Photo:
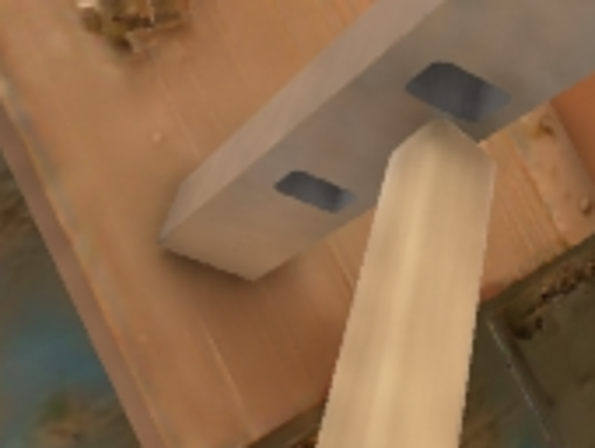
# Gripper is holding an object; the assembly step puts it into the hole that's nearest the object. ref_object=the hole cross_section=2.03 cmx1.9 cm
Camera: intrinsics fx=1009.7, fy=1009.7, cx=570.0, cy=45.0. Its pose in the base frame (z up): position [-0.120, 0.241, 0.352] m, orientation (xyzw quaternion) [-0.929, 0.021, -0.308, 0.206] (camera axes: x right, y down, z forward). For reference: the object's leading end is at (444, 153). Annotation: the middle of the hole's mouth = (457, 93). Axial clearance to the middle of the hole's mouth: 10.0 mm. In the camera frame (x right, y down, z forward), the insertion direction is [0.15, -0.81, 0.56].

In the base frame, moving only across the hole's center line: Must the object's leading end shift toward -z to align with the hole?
No
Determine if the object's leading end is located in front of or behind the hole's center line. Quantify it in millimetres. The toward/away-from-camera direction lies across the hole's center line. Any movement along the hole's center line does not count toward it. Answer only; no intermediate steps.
10.6 mm behind
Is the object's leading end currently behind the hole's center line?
Yes
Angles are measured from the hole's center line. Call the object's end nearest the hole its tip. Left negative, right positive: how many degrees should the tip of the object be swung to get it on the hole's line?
2°
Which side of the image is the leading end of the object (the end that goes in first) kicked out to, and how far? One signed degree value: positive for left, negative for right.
2°
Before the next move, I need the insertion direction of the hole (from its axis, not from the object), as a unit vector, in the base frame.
[0.38, 0.93, 0.00]
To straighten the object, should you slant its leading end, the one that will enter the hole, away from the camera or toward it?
toward
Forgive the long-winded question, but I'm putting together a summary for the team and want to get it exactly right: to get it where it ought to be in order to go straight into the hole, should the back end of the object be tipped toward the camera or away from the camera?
Away
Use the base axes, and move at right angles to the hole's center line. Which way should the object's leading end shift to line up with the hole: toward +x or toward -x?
-x
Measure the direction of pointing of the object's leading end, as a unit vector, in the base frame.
[0.46, 0.80, -0.40]
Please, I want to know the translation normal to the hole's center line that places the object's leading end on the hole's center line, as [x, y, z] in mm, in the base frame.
[-4.2, 1.7, 9.6]
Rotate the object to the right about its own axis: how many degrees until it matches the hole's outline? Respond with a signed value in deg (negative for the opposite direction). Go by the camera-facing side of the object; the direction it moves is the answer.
-8
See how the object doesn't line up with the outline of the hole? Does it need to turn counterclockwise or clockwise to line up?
counterclockwise
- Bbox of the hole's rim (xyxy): [398, 57, 517, 125]
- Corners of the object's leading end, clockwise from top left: (390, 150), (439, 110), (498, 156), (448, 195)
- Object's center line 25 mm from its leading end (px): (429, 229)
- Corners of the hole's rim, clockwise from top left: (398, 89), (439, 57), (517, 97), (473, 125)
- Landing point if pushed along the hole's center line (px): (454, 116)
